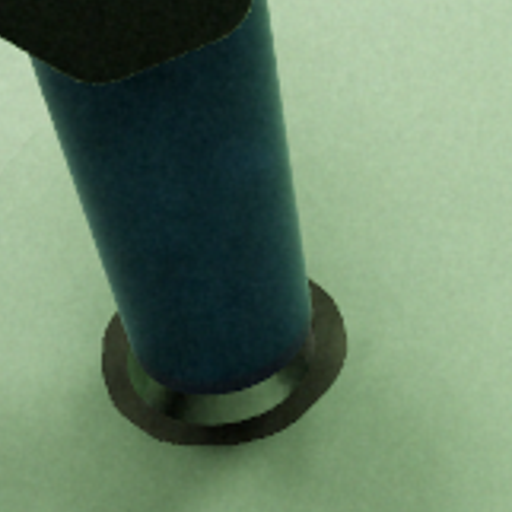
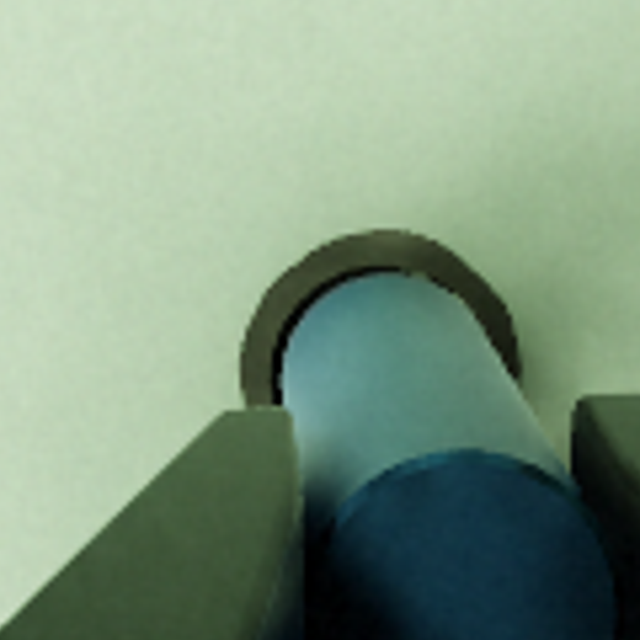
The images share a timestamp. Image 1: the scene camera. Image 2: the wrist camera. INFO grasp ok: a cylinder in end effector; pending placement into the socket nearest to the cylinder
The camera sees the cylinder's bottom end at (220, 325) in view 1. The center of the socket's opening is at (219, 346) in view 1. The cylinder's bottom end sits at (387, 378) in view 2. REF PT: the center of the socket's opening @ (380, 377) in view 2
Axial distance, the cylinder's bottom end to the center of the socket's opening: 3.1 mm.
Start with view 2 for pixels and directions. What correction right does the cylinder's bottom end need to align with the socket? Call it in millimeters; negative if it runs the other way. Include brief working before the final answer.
Leading end at (387, 378), socket at (380, 377)
Gap along the axis ≈ 3.1 mm
Pushed straight in, it lands at (384, 370)
Its miss has a component of 3.9 px right
Scale that way ≈ 12.92 px/mm
Offset = 3.9 / 12.92 = 0.3 mm
Final answer: -0.3
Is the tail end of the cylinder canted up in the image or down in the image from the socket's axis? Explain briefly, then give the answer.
Leading end at (387, 378)
30 mm back along its center line: (425, 494)
If it were straight, that would be at (429, 477)
The difference has a component of 17.9 px down in the image
At about 17.06 px/mm, that's 17.9 / 17.06 = 1.0 mm
Its tail end leans asin(1.0 / 30) = 2° that way, so its leading end points up in the image
Final answer: down
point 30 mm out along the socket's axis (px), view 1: (162, 51)
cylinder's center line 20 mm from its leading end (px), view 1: (175, 137)
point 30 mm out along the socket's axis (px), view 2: (418, 473)
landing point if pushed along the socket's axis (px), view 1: (225, 348)
